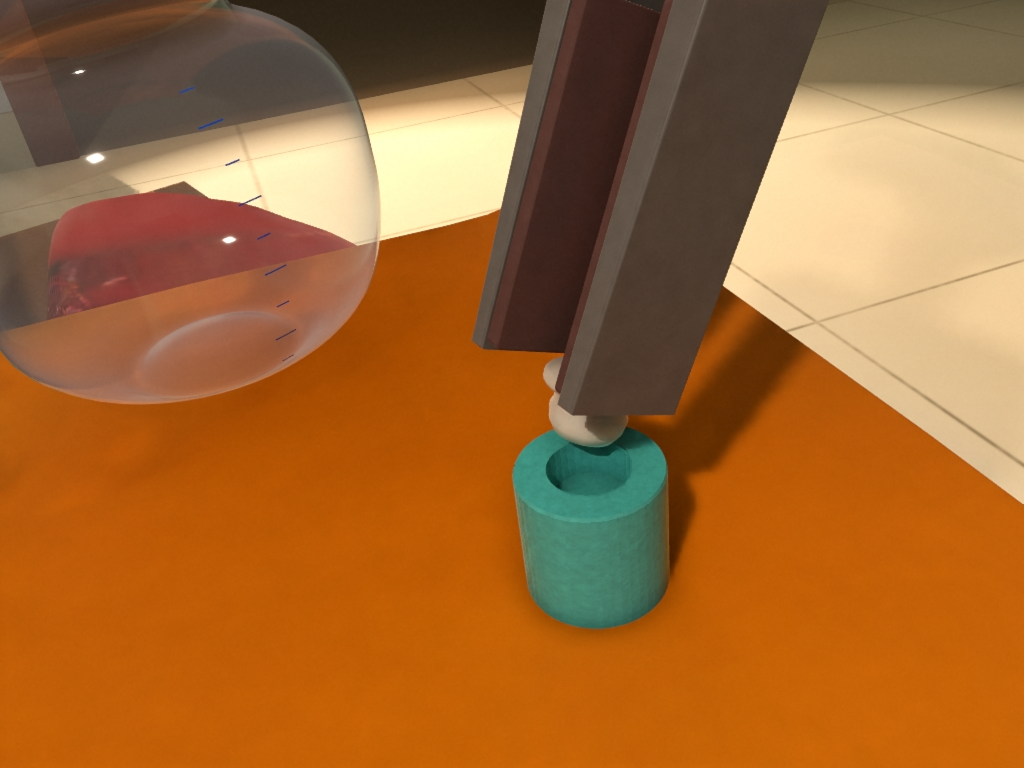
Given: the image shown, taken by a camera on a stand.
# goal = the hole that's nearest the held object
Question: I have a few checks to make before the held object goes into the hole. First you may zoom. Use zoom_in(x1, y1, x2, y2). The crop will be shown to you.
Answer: zoom_in(500, 380, 680, 560)
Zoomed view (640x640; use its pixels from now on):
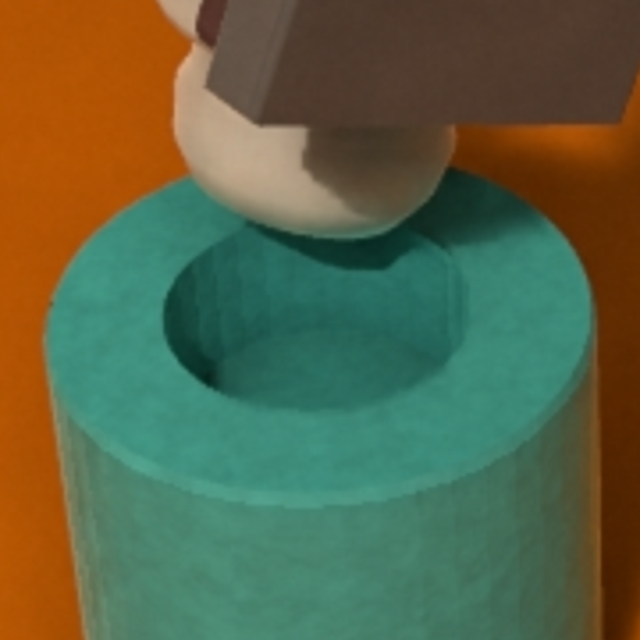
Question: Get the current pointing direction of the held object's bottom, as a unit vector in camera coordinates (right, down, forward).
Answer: [-0.19, 0.91, 0.36]
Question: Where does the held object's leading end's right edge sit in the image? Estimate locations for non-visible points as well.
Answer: (421, 214)
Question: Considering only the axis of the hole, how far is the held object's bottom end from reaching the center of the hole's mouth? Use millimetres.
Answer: 2.4 mm
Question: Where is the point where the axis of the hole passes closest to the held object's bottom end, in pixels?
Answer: (313, 266)
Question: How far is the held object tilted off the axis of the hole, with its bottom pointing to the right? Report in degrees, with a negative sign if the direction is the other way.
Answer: -17
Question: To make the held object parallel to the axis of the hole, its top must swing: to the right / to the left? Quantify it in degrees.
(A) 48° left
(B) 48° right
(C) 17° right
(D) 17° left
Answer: D
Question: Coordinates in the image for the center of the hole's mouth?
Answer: (316, 308)
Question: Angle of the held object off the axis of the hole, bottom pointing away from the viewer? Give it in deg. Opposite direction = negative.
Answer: -12
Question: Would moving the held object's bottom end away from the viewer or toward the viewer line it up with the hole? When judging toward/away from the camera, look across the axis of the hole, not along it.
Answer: toward
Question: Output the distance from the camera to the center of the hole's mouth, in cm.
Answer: 14.3 cm
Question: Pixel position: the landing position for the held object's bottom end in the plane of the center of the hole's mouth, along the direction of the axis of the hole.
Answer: (299, 229)
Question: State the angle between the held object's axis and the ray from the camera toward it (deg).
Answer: 67
